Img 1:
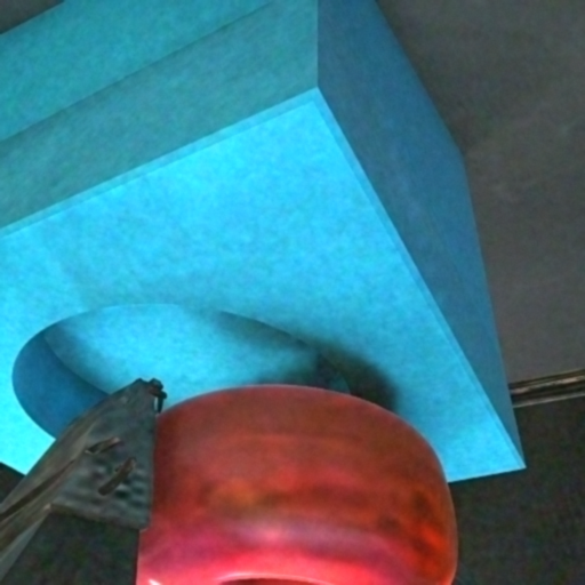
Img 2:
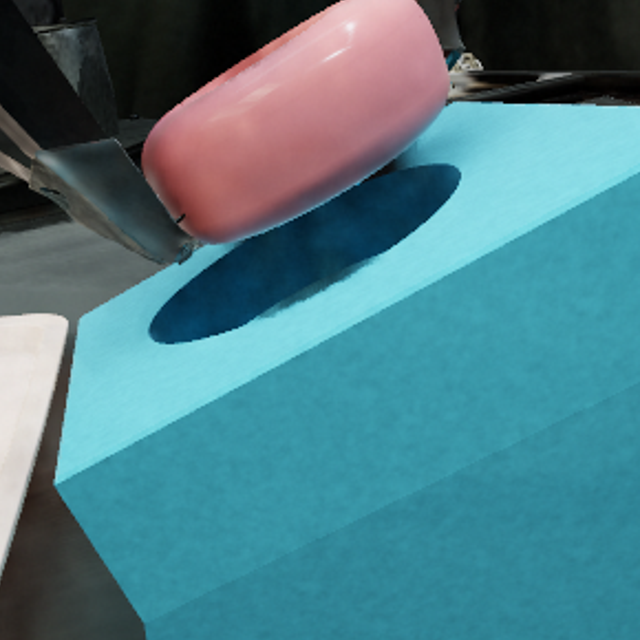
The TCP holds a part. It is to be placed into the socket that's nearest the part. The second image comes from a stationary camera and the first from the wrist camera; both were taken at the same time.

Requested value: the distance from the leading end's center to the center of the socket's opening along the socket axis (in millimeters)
7 mm
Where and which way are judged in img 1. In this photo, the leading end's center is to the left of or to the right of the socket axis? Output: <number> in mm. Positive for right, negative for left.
19
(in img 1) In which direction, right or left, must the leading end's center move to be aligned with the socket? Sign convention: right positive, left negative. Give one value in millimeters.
-19
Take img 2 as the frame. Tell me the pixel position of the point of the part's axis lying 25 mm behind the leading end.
(258, 66)
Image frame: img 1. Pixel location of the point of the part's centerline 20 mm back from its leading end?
(277, 566)
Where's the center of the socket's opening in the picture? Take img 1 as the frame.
(185, 409)
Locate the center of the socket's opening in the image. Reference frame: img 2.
(293, 252)
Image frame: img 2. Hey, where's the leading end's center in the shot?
(319, 179)
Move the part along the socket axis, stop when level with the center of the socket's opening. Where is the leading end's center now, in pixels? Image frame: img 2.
(334, 209)
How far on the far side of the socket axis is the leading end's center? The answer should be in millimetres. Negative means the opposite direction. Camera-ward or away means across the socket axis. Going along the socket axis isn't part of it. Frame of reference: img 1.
2
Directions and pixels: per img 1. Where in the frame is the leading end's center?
(283, 455)
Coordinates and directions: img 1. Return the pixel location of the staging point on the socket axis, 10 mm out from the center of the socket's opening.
(178, 459)
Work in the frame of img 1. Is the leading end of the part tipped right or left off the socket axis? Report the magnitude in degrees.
right, 1°
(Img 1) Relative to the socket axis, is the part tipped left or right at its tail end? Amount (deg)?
left, 1°
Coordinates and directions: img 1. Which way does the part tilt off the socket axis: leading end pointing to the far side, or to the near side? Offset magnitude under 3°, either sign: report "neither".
neither
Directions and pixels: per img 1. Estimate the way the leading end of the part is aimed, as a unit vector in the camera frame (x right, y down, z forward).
[0.04, -0.74, 0.67]
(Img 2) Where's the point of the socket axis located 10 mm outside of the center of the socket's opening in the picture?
(268, 205)
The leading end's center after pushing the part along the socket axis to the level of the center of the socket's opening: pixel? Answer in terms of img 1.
(284, 422)
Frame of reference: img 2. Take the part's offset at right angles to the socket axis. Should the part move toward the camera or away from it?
toward
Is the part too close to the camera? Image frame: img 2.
No.
